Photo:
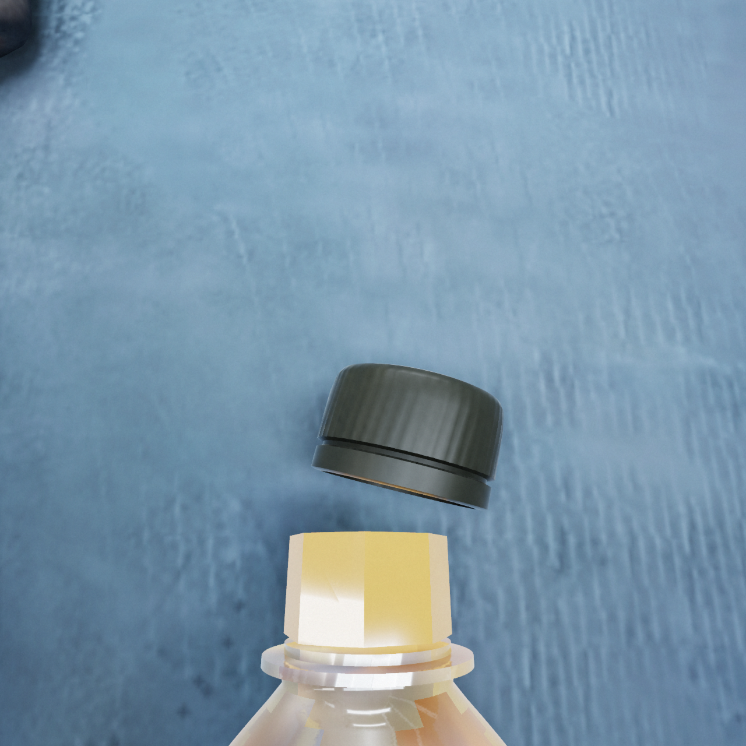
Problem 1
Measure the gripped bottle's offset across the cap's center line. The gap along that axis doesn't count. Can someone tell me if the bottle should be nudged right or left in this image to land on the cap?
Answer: It should be nudged right.
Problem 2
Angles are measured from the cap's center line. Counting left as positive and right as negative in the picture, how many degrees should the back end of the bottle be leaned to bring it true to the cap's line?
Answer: 14°
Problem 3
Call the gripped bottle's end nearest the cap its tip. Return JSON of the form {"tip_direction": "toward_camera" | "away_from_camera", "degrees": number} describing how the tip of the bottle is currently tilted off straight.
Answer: {"tip_direction": "away_from_camera", "degrees": 7}
